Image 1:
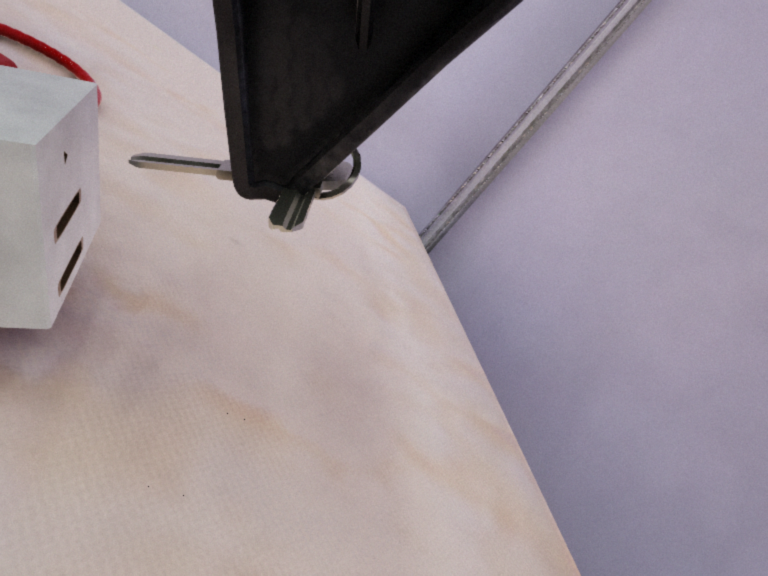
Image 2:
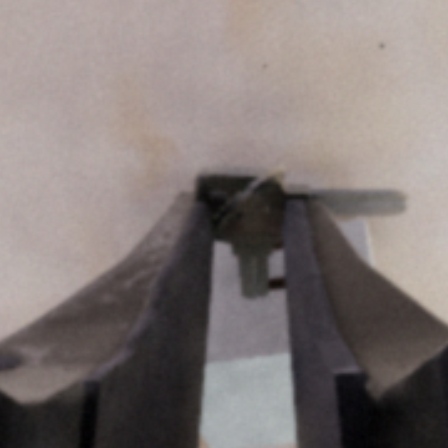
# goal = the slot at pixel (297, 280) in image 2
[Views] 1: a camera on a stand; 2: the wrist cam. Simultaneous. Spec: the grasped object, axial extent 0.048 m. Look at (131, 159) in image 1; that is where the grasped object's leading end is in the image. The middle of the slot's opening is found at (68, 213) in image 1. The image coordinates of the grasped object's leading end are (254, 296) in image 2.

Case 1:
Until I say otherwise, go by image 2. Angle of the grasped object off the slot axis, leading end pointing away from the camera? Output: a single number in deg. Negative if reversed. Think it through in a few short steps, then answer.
If it were straight, the grasped object would be seen about 38° from end-on
It's seen about 29° from end-on
Its rear end leans 38 - 29 = 9° closer to the camera, so its leading end points farther from the camera
Answer: 9
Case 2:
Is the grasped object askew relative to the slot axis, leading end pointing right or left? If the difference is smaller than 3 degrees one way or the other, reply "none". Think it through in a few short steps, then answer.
Leading end at (254, 296)
30 mm back along its center line: (250, 217)
If it were straight, that would be at (218, 205)
The difference has a component of 26.9 px right
At about 5.41 px/mm, that's 26.9 / 5.41 = 5.0 mm
Its rear end leans asin(5.0 / 30) = 10° that way, so its leading end points left
Answer: Left
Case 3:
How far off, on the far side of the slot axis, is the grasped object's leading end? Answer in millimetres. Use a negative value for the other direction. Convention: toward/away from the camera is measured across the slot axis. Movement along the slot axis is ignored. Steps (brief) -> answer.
Image 2: leading end at (254, 296), slot at (297, 280)
Image 1: leading end at (131, 159), slot at (68, 213)
Let g be the gap along the axis, d the offset away from image 2's camera, and s the offset to the right in image 2
s ≈ -10.1 mm
In image 2 it looks -0.4 mm out along the axis: 0.61 g + 0.79 d + 0.04 s = -0.4
In image 1 it looks 10.5 mm out along the axis: 0.98 g + 0.14 d - 0.16 s = 10.5
Solving: g = 10.2 mm, d = -7.9 mm
Answer: -7.9
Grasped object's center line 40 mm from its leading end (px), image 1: (323, 179)
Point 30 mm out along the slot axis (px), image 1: (226, 230)
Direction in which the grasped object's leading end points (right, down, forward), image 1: [-0.99, -0.08, -0.12]
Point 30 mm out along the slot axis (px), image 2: (270, 194)
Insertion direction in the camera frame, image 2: [0.18, 0.64, 0.75]
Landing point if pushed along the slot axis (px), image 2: (265, 322)
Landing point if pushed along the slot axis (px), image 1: (75, 151)
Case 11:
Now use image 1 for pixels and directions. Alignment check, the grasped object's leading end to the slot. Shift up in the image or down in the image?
Down
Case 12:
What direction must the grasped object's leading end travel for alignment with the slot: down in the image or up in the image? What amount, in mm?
Down, 12.5 mm
